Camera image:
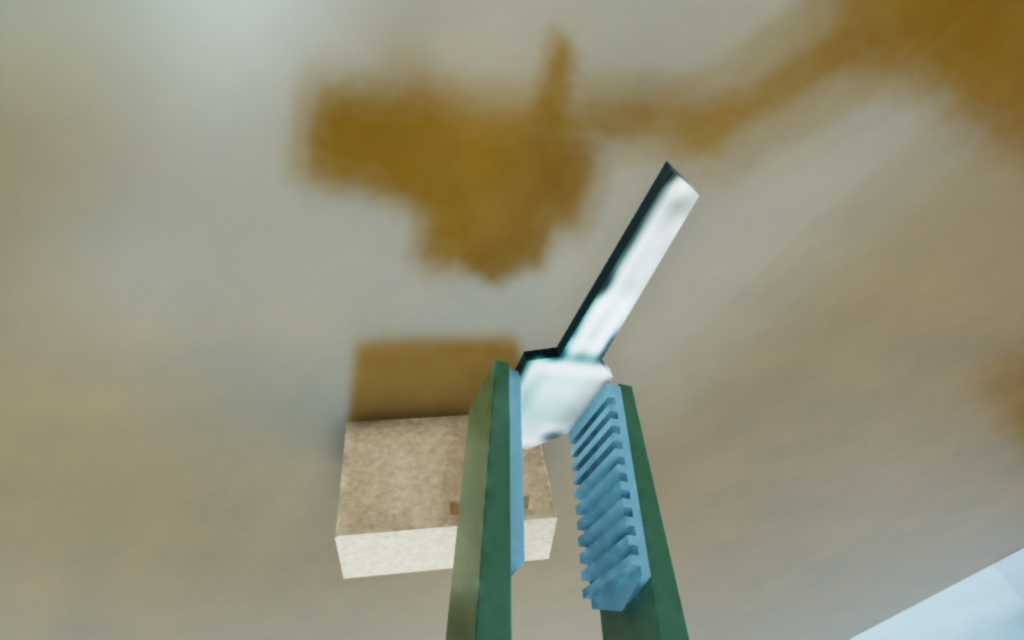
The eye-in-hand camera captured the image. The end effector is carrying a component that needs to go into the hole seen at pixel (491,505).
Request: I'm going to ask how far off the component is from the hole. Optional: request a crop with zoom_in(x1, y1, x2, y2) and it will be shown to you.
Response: zoom_in(290, 180, 740, 630)
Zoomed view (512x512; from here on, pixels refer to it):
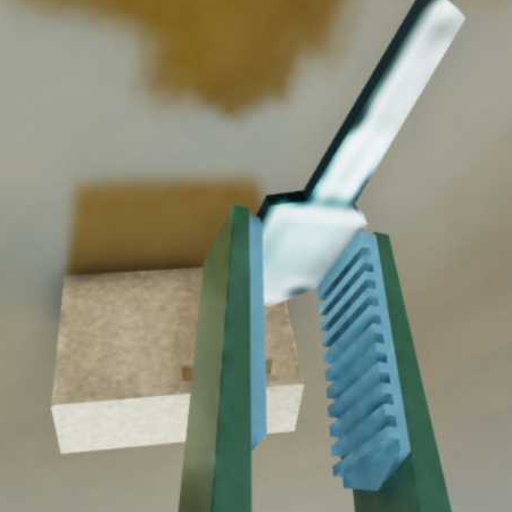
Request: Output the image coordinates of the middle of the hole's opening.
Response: [228, 369]
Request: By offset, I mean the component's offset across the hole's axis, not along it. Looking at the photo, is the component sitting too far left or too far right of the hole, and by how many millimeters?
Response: Too far right, 6.8 mm
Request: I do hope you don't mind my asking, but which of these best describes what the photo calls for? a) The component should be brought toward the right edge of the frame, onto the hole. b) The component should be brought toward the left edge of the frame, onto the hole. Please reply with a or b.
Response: b
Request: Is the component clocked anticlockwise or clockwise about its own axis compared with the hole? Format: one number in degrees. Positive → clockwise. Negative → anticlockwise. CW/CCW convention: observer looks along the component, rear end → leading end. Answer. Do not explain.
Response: -3
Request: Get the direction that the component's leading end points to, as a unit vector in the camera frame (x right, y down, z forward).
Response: [-0.31, 0.68, 0.66]
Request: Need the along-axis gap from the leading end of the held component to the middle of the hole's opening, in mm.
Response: 30.6
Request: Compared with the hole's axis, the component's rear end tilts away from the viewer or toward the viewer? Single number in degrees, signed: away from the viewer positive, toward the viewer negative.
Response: -4
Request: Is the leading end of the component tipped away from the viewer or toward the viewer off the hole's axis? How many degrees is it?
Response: 4° away
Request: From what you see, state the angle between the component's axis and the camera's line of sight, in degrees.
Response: 38
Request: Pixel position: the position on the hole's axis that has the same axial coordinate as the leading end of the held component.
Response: [235, 298]
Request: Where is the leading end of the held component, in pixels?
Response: [262, 301]
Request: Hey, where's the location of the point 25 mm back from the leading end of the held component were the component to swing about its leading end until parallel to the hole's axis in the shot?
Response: [271, 230]
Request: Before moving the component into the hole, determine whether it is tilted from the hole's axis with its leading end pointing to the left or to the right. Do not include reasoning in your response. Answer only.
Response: Left
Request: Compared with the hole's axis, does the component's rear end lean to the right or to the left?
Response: Right
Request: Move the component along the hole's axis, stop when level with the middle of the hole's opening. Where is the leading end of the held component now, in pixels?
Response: [253, 372]
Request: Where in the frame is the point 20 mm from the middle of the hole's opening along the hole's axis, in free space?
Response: [232, 324]
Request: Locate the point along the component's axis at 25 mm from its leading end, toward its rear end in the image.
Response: [297, 241]
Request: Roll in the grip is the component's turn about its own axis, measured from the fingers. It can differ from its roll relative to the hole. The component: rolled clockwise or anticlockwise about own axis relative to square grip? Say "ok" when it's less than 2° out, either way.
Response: Anticlockwise
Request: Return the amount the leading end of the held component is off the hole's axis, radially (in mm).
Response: 6.8
